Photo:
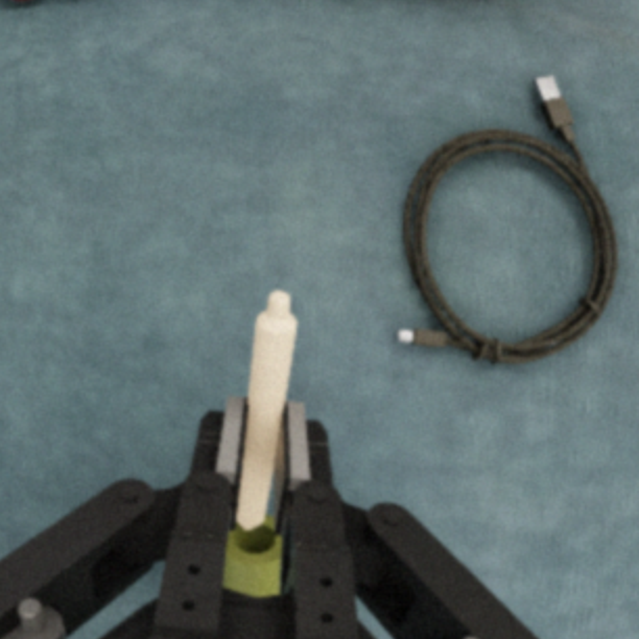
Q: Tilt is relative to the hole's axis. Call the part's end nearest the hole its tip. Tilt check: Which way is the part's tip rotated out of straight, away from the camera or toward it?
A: The tip is rotated 7° away from the camera.
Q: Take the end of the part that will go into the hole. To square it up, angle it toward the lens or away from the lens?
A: Toward the lens
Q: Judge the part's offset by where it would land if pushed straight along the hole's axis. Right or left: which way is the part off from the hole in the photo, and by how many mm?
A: Left, 2.8 mm
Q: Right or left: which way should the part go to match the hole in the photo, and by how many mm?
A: Right, 2.8 mm
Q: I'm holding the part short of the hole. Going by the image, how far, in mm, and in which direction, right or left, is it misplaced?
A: 2.8 mm, left
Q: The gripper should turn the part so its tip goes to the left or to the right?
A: So the tip goes to the right.
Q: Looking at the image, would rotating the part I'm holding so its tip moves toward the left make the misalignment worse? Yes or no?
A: Yes
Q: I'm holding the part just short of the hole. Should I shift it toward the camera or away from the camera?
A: I should shift it toward the camera.
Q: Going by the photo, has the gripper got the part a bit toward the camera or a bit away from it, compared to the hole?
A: A bit away from the camera, 3.7 mm.
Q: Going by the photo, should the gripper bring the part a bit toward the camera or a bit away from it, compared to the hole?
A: A bit toward the camera, 3.7 mm.
